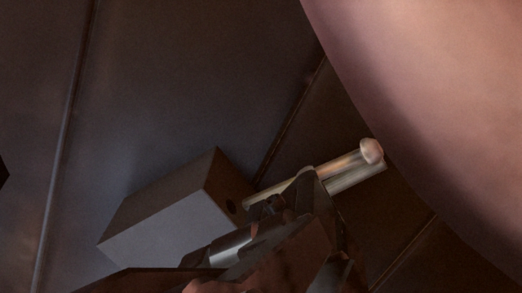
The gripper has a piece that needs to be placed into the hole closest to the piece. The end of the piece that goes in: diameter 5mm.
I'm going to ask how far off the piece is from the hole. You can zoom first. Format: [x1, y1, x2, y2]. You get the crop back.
[210, 130, 320, 240]
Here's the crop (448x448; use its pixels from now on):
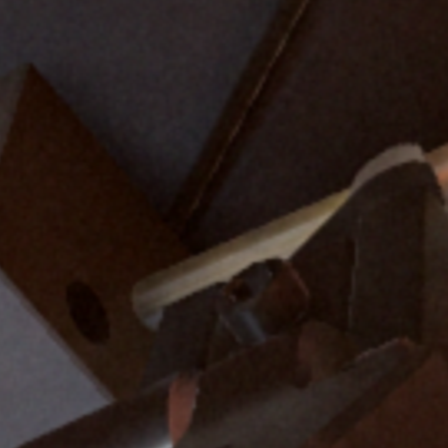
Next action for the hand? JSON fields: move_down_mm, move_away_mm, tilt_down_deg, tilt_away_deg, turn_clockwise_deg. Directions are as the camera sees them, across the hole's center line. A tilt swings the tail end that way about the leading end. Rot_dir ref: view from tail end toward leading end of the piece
{"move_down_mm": -1.9, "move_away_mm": -8.2, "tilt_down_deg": -3, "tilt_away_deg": 5, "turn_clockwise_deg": 0}
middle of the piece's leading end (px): [145, 307]
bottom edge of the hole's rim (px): [104, 345]
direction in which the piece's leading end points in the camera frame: [-0.81, 0.40, 0.42]
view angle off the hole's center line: 63 deg
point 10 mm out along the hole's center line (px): [180, 265]
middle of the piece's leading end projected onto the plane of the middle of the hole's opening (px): [134, 313]
